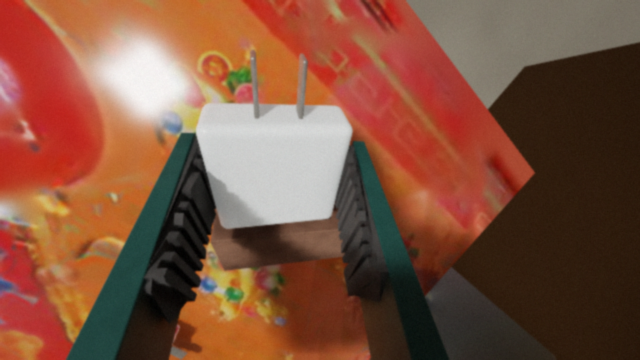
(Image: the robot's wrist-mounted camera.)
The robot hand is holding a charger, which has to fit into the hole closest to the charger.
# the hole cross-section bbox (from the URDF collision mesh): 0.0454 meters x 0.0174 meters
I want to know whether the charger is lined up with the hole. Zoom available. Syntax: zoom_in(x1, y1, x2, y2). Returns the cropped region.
zoom_in(80, 0, 430, 350)
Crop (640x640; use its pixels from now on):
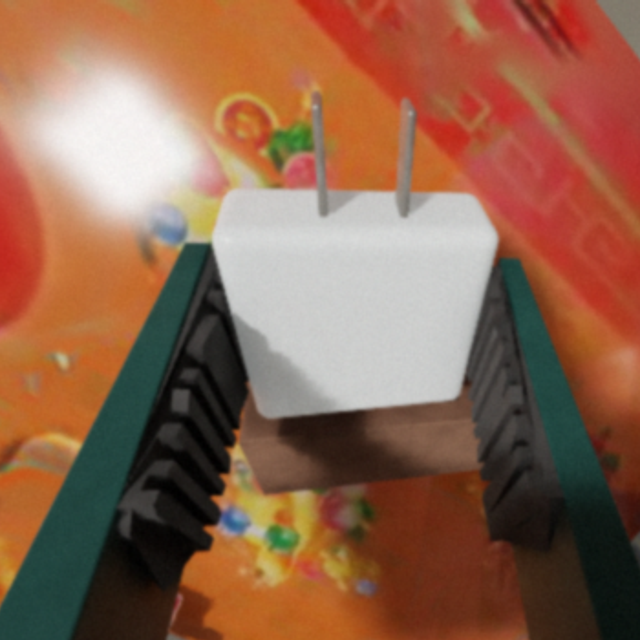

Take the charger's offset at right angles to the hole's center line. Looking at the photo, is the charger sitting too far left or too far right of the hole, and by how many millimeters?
Too far left, 2.9 mm

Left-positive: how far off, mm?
2.9 mm

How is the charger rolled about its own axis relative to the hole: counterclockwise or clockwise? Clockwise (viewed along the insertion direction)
counterclockwise

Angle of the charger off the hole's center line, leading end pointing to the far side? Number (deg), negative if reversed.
-5

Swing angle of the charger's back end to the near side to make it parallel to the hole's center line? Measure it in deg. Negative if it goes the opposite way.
5

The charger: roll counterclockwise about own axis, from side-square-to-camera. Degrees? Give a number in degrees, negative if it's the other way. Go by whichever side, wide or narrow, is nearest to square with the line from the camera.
5

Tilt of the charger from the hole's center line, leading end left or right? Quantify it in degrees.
left, 1 deg

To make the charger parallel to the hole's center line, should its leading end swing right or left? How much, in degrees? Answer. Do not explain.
right, 1 deg

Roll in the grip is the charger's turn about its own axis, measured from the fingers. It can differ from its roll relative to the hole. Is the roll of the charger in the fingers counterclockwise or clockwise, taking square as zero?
counterclockwise

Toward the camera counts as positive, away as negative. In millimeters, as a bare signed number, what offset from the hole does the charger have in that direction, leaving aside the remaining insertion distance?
8.2

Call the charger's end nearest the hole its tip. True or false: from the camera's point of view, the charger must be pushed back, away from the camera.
True

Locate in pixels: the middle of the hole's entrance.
(374, 378)

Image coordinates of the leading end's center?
(362, 386)

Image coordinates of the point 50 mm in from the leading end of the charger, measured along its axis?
(363, 181)

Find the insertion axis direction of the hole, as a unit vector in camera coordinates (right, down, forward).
[-0.12, 0.66, 0.74]

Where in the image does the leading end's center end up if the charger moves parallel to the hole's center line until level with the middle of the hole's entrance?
(362, 406)

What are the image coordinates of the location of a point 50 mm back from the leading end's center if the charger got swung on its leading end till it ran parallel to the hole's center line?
(357, 195)
